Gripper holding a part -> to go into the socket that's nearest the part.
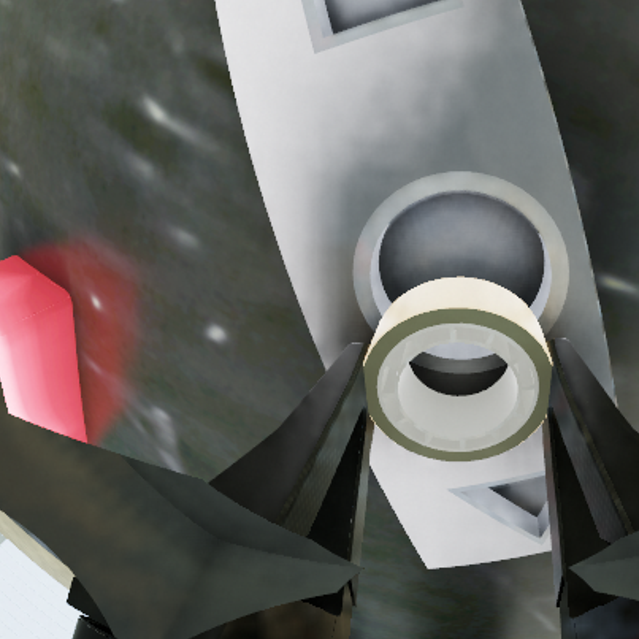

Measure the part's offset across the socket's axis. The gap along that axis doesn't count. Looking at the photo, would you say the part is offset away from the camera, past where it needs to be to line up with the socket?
Yes

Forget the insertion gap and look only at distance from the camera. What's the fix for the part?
Move it toward the camera.

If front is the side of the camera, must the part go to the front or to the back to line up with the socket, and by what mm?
To the front, 19.6 mm.
